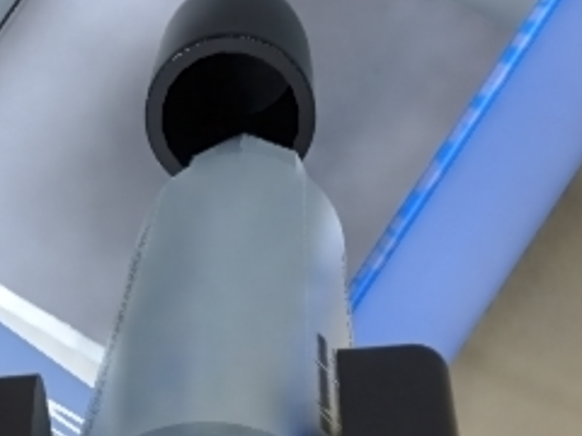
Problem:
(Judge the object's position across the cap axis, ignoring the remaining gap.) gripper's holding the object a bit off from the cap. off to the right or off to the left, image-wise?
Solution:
to the right
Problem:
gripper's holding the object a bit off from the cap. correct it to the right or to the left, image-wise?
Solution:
to the left
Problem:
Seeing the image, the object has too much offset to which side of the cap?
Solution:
The right
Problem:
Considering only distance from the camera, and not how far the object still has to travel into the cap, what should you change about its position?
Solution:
Move it farther from the camera
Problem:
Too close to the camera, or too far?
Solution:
Too close.
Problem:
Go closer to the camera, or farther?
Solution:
Farther.
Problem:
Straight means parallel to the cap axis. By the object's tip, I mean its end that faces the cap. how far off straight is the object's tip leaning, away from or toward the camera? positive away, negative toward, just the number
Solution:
+6°
